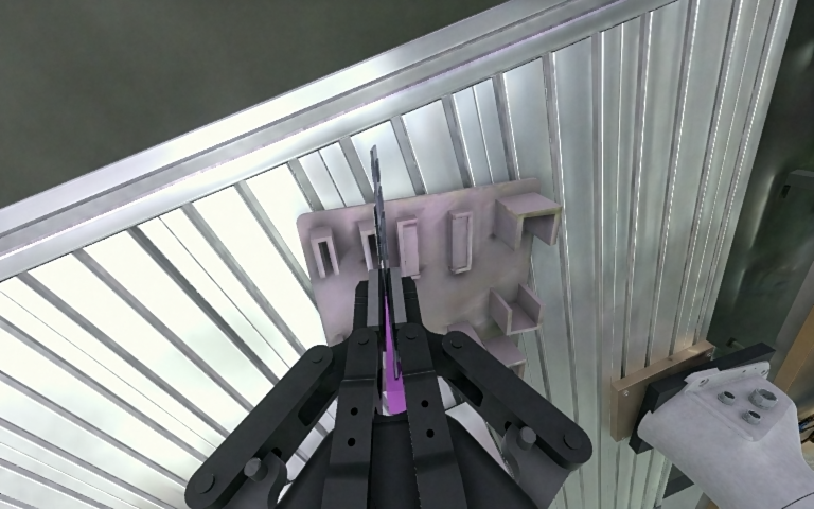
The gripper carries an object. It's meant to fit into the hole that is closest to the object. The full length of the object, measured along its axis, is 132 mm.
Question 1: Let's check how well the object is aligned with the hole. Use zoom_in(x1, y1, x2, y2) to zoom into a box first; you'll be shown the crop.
zoom_in(310, 220, 530, 440)
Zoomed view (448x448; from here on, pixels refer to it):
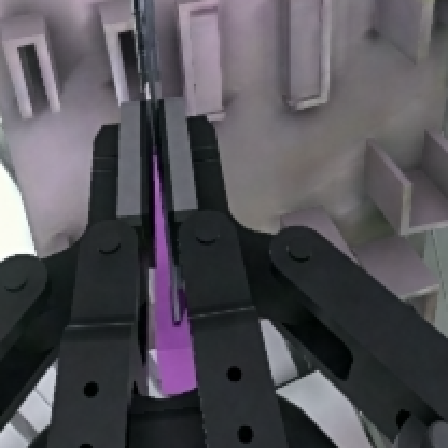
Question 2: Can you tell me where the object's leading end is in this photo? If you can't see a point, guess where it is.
[177, 285]
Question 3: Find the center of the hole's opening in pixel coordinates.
[177, 287]
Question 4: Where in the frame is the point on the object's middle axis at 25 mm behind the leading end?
[170, 223]
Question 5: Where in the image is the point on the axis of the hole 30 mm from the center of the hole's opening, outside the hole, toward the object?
[169, 220]
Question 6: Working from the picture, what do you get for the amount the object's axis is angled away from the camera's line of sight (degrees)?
47°
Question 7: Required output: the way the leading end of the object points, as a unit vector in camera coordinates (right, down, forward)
[0.07, 0.91, 0.42]
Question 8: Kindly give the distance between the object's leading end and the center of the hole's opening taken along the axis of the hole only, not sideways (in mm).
7.5 mm
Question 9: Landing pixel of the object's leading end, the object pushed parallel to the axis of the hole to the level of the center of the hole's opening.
[179, 301]
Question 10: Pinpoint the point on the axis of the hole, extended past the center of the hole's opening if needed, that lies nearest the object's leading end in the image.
[175, 271]
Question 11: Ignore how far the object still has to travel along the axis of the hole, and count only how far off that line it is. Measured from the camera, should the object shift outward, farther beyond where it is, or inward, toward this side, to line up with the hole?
Outward
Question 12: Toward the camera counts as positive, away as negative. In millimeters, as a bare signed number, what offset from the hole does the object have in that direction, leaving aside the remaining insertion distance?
6.2
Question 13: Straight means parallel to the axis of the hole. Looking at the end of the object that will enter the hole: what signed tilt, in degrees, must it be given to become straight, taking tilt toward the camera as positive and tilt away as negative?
-5°
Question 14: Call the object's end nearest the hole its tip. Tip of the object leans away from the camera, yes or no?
No
